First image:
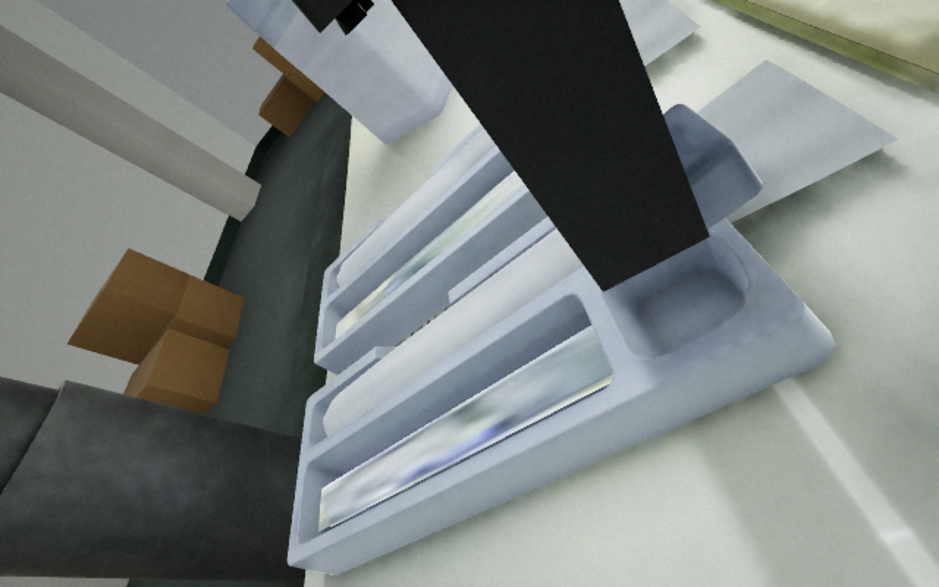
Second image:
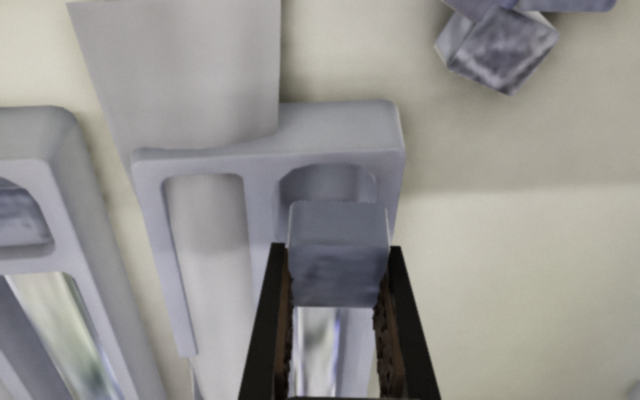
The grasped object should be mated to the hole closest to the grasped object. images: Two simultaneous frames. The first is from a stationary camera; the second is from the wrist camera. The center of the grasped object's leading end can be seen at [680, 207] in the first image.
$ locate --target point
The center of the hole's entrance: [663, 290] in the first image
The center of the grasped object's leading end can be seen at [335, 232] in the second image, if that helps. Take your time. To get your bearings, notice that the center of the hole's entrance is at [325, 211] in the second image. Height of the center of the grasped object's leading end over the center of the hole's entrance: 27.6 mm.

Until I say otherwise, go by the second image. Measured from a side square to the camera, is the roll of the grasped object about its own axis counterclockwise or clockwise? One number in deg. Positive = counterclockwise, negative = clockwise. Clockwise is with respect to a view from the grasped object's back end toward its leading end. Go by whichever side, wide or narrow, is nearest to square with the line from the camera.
-4
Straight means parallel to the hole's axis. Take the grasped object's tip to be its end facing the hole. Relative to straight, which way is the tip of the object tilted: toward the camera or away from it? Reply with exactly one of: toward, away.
toward
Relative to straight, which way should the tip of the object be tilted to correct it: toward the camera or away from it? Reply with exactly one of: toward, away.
away
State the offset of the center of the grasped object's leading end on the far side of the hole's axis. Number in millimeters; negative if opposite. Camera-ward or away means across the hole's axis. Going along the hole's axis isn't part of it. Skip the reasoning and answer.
-16.7
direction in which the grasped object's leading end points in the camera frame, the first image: [0.75, 0.46, 0.48]
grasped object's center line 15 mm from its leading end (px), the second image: [336, 273]
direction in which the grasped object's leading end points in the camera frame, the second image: [0.01, -0.74, 0.67]
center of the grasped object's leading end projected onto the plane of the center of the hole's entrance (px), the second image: [324, 175]
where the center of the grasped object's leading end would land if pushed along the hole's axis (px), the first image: [712, 258]
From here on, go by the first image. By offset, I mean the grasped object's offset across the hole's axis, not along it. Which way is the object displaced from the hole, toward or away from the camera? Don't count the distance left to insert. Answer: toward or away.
away
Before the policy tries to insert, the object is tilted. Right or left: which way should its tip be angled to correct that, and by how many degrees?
Left, 6 degrees
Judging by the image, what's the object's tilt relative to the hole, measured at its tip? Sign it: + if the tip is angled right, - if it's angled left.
6°
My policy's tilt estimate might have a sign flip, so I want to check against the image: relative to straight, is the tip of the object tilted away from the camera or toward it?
The tip is tilted toward the camera.
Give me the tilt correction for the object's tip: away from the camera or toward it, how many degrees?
Away from the camera, 7°
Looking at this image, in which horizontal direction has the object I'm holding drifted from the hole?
To the right.
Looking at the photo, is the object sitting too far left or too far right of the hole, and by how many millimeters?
Too far right, 16.8 mm
